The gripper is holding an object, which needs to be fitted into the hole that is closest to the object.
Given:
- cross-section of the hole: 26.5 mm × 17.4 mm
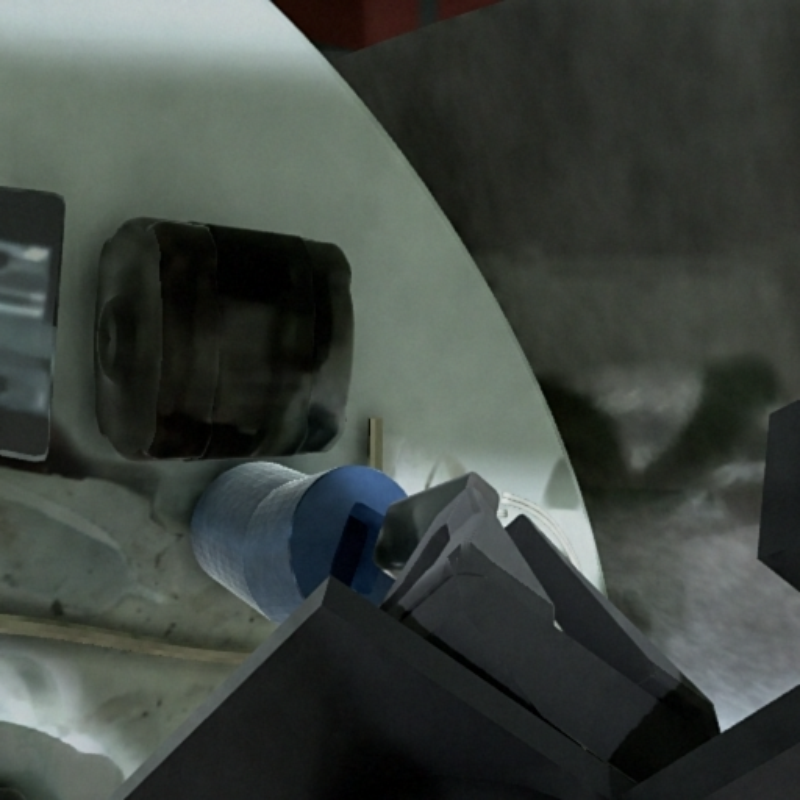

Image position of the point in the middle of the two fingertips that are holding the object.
(482, 517)

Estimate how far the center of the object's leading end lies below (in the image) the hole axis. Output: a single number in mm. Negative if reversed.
0

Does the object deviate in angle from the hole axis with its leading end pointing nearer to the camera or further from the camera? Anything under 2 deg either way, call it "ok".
nearer

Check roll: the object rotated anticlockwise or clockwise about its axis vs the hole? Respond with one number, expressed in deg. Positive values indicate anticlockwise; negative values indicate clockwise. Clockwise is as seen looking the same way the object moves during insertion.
-6

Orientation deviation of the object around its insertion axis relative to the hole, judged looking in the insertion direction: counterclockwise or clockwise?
clockwise

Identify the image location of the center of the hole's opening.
(362, 547)

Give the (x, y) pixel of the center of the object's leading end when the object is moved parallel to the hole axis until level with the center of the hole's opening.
(362, 546)

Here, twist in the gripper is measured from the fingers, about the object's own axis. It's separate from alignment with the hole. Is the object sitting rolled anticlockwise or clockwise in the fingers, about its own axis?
anticlockwise

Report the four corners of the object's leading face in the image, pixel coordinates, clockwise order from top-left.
(387, 501), (416, 524), (398, 584), (367, 561)

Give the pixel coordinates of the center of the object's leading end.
(392, 542)

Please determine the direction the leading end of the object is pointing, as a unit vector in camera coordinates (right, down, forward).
[-0.67, 0.35, 0.65]
